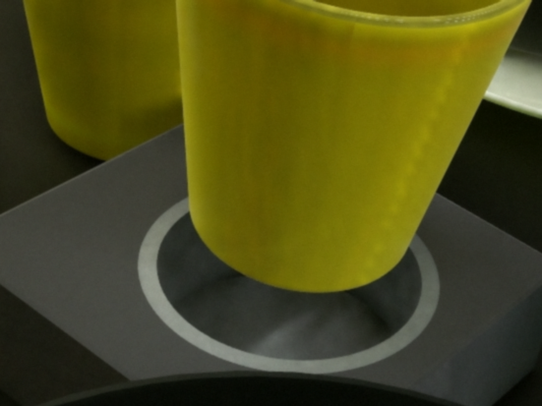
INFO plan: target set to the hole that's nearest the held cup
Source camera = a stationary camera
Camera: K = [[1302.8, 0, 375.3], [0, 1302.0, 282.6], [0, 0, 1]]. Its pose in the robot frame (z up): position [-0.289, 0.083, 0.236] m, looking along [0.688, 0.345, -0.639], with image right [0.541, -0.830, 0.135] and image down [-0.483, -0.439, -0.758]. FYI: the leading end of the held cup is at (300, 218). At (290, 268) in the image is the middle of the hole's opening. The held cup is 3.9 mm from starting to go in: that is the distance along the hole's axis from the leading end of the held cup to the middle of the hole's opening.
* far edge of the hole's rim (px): (300, 190)
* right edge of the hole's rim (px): (421, 284)
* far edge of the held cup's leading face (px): (308, 151)
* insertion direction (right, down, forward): [-0.14, 0.76, 0.64]
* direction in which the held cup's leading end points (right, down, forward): [-0.19, 0.72, 0.67]
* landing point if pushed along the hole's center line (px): (298, 230)
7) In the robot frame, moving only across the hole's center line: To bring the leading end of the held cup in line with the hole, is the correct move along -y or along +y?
-y
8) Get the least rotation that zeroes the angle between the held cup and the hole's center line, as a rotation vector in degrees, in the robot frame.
[-4, 1, 0]
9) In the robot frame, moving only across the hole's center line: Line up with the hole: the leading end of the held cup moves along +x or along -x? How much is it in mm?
-x, 13.2 mm
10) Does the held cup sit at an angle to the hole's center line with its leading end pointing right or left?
left
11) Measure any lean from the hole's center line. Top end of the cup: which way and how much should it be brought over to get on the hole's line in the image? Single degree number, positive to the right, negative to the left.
-3°
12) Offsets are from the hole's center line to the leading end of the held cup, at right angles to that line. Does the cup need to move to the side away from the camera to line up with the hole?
No
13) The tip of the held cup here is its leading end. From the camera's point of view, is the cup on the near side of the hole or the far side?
The far side.
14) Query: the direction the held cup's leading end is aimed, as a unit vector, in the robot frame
[0.01, 0.08, -1.00]
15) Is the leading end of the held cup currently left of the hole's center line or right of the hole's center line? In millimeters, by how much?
right, 0.8 mm
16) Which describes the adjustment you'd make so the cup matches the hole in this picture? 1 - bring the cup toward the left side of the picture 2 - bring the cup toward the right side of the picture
1
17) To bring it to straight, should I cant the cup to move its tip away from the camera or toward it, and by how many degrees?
Tip toward the camera, 3°
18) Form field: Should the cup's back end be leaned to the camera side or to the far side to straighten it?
The back end should be leaned 3° to the far side.
